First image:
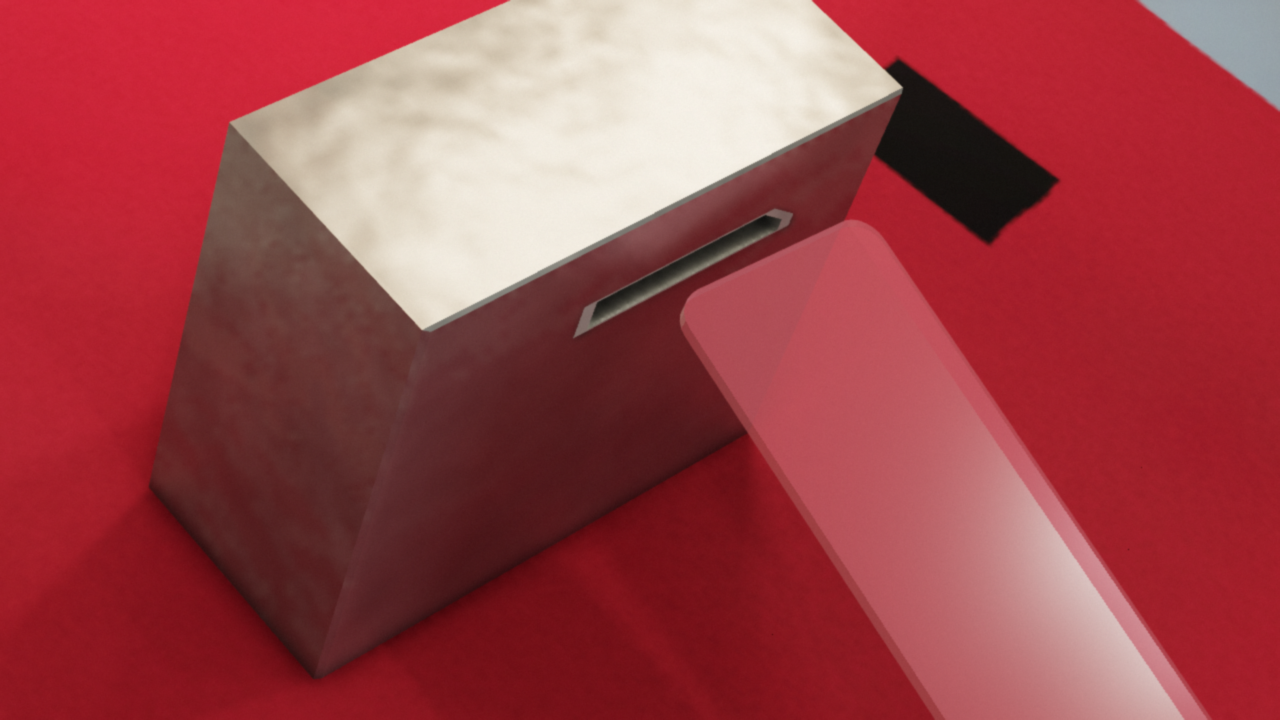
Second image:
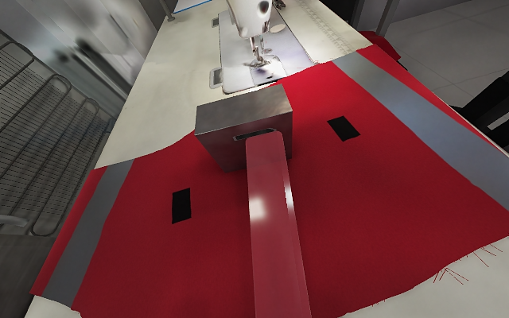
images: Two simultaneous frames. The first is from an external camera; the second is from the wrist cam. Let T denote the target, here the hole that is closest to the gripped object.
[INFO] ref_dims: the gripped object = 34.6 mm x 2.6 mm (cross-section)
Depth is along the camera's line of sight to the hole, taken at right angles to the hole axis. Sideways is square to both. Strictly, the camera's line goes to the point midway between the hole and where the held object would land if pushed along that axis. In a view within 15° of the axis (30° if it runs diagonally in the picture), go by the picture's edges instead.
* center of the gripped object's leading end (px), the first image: (770, 258)
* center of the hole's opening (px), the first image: (689, 264)
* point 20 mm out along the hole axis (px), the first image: (784, 360)
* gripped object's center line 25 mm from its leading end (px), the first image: (866, 402)
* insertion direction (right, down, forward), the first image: [-0.65, -0.67, 0.35]
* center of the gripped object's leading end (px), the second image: (263, 134)
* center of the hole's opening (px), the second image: (254, 133)
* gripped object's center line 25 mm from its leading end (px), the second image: (265, 159)
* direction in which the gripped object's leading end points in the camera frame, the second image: [-0.07, -0.93, 0.37]
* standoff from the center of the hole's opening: 7.2 mm
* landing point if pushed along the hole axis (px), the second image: (261, 129)
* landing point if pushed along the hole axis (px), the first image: (736, 224)

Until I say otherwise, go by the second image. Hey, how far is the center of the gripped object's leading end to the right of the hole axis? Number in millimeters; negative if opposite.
7.6

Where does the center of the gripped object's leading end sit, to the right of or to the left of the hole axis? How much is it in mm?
7.6 mm right

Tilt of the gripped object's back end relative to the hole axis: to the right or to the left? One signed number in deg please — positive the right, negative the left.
-5

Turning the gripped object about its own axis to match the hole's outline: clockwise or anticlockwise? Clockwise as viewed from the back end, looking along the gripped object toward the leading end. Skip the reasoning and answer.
clockwise

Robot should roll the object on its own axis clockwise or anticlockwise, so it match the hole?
clockwise

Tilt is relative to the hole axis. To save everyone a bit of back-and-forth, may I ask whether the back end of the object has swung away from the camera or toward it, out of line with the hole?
Away

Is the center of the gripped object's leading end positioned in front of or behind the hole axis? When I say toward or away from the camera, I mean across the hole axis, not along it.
in front

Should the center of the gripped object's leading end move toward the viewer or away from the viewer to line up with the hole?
away
